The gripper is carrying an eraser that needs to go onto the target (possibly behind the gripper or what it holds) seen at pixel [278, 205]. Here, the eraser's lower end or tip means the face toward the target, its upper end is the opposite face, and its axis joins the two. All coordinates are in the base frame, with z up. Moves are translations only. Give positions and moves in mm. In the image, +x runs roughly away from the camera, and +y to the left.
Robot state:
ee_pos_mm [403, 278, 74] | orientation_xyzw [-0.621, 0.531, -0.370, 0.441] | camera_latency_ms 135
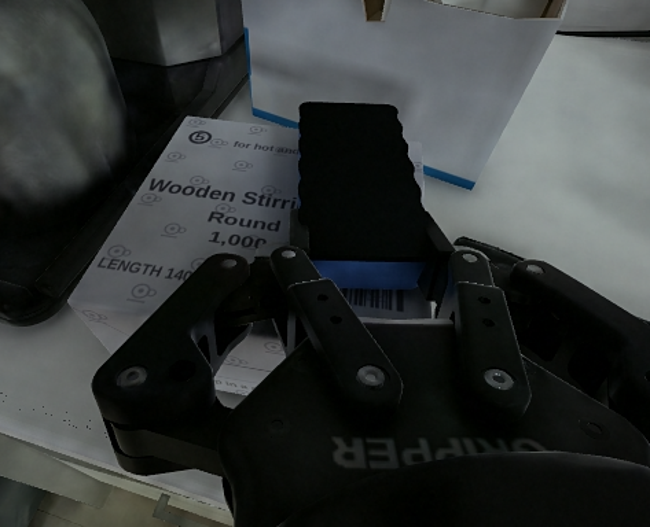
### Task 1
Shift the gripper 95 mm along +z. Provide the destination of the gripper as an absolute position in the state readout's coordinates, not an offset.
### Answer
[403, 278, 169]
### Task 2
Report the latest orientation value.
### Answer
[-0.621, 0.531, -0.370, 0.441]
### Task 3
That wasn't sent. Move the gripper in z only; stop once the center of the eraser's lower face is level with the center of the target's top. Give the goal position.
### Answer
[403, 278, 72]
